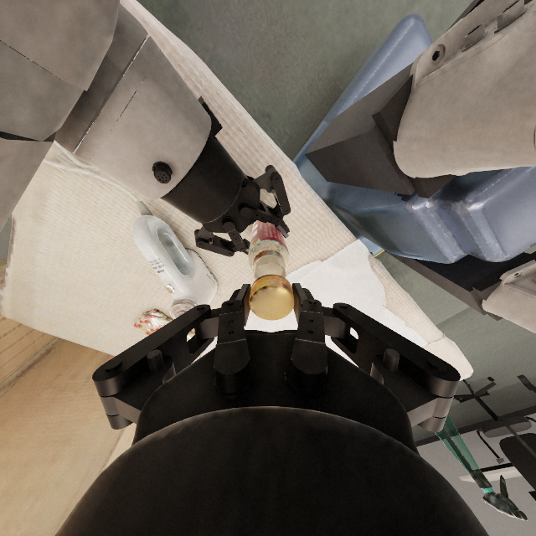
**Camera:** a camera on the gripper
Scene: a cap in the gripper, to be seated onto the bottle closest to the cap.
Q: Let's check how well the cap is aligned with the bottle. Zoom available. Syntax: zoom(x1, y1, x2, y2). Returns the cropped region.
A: zoom(220, 230, 320, 330)
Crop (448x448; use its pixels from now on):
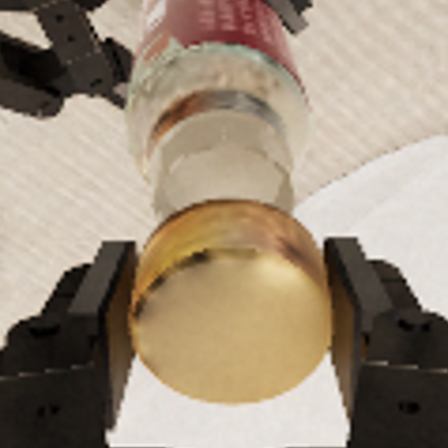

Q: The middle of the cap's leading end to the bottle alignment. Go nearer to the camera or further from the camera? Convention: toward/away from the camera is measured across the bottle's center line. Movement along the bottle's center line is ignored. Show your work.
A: Leading end at [231, 276], bottle at [224, 204]
Gap along the axis ≈ 23.4 mm
Pushed straight on, it lands at [225, 215]
Its miss has a component of 11.3 px further from the camera
Scale that way ≈ 3.42 px/mm
Offset = 11.3 / 3.42 = 3.3 mm
Final answer: nearer
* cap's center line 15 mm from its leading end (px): [230, 323]
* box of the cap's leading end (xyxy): [137, 196, 324, 347]
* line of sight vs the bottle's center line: 34 degrees
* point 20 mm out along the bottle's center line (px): [229, 255]
